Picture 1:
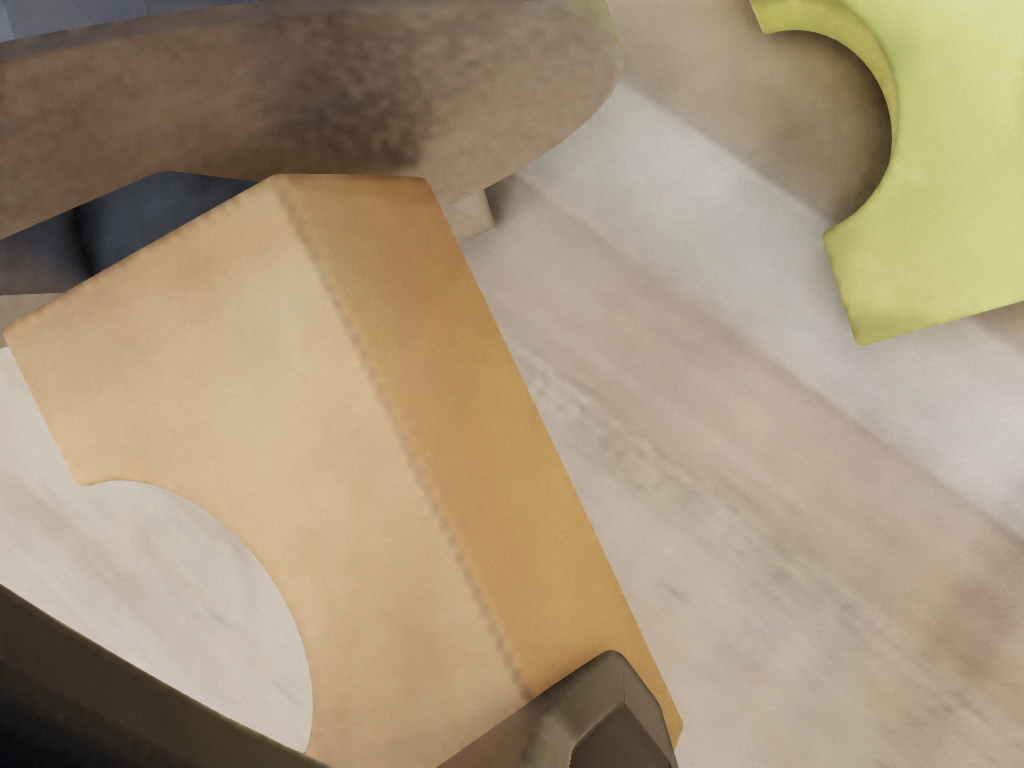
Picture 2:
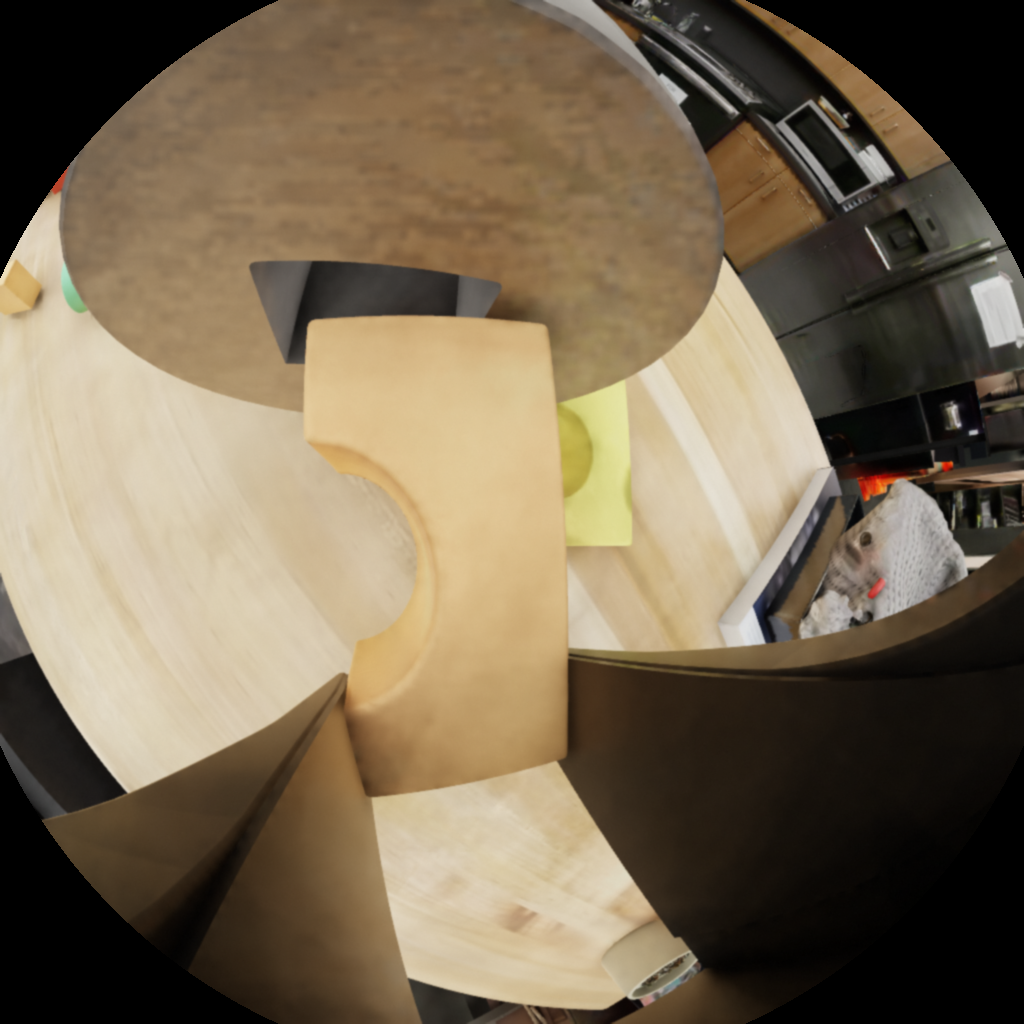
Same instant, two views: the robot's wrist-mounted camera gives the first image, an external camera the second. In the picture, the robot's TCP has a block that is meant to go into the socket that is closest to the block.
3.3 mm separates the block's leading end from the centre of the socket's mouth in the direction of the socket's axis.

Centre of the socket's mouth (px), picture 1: (123, 242)
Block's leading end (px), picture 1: (225, 240)
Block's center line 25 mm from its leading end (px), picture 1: (319, 438)
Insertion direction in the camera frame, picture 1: [-0.30, -0.95, -0.02]
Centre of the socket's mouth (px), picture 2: (370, 326)
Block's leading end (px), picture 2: (421, 355)
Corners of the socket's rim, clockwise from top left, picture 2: (246, 261), (505, 283), (452, 374), (285, 363)
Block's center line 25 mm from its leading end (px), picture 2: (426, 483)
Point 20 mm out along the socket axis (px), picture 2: (357, 428)
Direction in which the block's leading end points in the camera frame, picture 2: [-0.06, -1.00, -0.03]
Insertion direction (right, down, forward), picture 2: [0.00, -1.00, 0.07]
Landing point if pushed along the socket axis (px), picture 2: (423, 340)
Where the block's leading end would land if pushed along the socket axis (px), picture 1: (217, 212)
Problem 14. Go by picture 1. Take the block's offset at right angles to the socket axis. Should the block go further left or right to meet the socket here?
left
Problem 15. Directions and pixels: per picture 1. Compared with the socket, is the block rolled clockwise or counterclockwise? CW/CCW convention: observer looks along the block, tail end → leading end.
Counterclockwise
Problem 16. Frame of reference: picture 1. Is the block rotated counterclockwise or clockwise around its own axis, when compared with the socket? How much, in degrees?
2° counterclockwise
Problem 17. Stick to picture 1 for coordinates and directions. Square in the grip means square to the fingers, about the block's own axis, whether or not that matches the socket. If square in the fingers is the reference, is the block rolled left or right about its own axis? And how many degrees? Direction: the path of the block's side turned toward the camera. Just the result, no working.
3° left
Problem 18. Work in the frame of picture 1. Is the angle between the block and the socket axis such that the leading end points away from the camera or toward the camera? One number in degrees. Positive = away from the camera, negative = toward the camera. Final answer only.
-1
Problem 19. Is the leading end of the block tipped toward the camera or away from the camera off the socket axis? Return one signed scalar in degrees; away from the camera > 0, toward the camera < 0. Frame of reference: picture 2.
-5
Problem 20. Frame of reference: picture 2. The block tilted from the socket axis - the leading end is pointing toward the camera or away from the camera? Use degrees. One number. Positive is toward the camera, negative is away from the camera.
5
